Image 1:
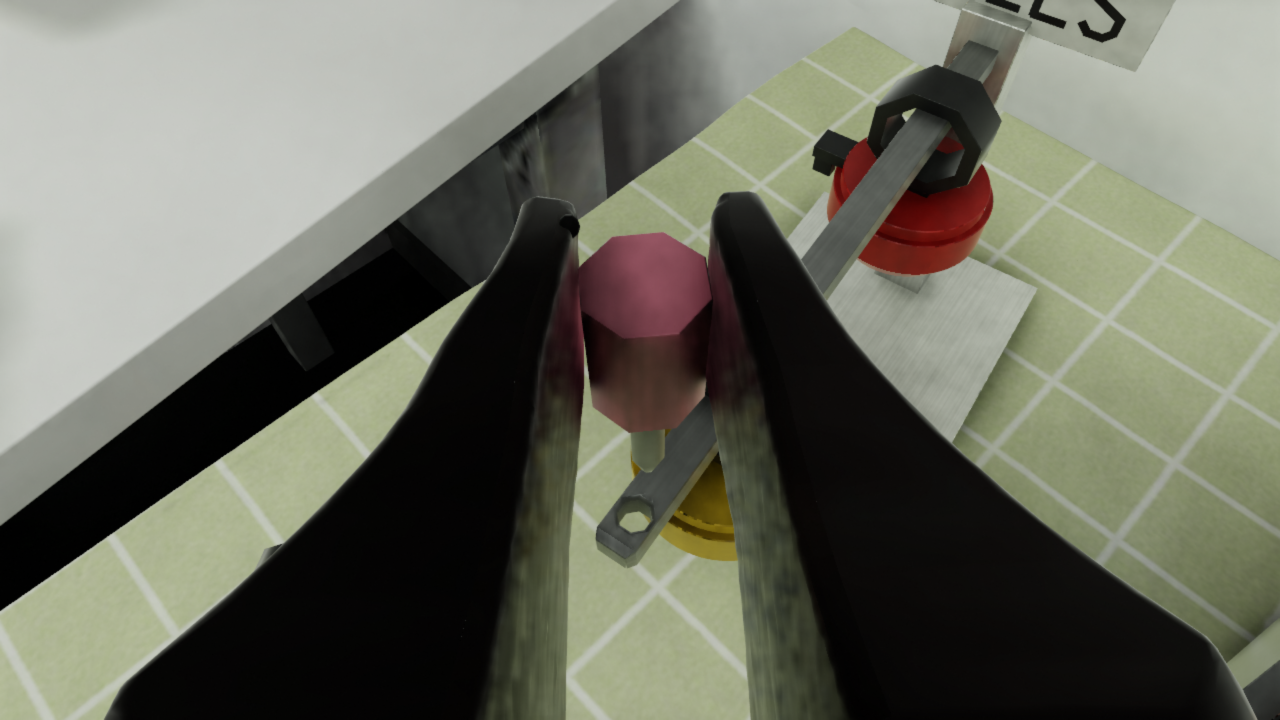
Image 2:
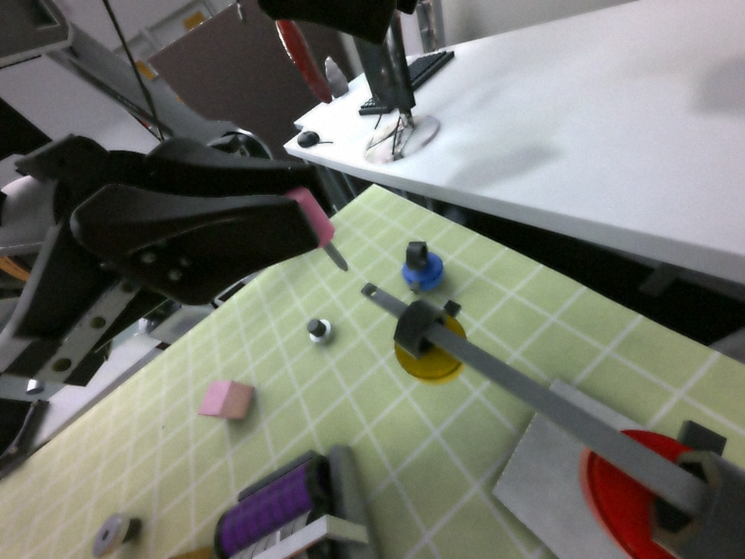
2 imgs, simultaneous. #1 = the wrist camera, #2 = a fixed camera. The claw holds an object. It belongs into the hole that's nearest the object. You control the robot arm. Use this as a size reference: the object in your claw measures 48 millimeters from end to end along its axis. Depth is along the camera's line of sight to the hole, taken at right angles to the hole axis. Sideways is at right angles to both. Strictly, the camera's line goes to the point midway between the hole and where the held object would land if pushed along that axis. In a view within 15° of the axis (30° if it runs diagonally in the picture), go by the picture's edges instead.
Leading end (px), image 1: [648, 466]
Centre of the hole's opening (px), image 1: [634, 514]
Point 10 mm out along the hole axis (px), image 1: [633, 492]
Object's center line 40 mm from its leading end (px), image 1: [645, 323]
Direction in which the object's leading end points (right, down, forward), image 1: [0.02, 0.54, 0.84]
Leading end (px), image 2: [346, 270]
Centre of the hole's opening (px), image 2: [371, 290]
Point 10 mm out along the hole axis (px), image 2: [365, 282]
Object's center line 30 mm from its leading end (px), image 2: [315, 231]
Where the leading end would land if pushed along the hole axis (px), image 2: [366, 295]
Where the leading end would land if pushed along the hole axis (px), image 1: [649, 530]
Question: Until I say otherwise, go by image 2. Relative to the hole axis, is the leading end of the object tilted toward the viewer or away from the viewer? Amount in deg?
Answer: 0°
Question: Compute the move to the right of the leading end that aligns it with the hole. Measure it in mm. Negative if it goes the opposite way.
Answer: 4.3
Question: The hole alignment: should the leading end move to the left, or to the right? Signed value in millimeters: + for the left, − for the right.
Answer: -4.3
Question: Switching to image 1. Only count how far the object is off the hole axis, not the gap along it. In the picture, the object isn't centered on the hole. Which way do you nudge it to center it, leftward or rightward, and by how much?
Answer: Leftward, 2.6 mm
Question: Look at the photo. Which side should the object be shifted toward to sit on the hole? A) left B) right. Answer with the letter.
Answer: A
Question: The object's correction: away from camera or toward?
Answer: Away from the camera.
